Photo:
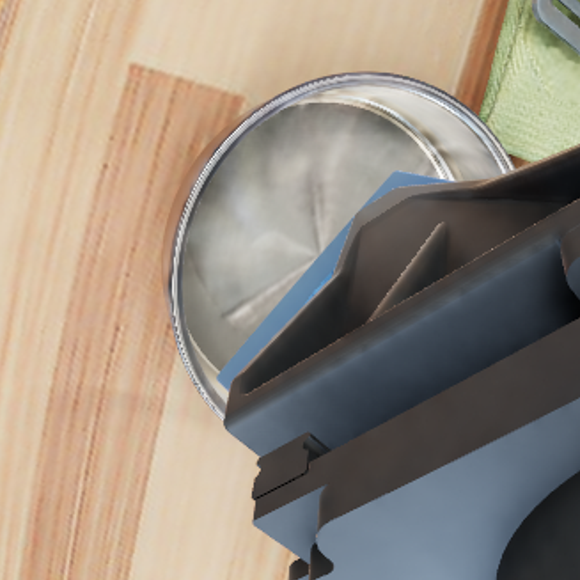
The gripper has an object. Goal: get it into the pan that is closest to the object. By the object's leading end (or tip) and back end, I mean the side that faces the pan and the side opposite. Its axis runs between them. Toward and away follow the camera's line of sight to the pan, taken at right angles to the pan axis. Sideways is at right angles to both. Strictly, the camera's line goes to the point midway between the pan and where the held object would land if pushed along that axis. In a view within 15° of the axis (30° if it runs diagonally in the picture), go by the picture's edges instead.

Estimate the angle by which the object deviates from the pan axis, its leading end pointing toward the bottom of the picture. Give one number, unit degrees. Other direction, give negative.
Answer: 0.5
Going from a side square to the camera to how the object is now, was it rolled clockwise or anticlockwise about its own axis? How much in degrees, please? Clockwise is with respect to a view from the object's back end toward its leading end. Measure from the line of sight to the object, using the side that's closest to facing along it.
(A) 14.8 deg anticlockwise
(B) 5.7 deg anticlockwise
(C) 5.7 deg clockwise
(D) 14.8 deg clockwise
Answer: D
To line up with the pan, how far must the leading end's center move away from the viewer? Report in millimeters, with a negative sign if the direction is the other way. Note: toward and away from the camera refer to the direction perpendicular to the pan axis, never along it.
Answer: 10.0
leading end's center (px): (348, 313)
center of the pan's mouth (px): (369, 276)
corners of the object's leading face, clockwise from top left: (394, 168), (470, 255), (306, 454), (213, 377)
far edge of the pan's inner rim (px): (506, 345)
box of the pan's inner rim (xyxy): [180, 82, 527, 457]
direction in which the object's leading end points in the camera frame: [-0.56, -0.22, 0.80]
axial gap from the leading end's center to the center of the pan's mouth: 17.5 mm
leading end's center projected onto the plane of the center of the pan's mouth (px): (318, 296)
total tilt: 1.1 deg
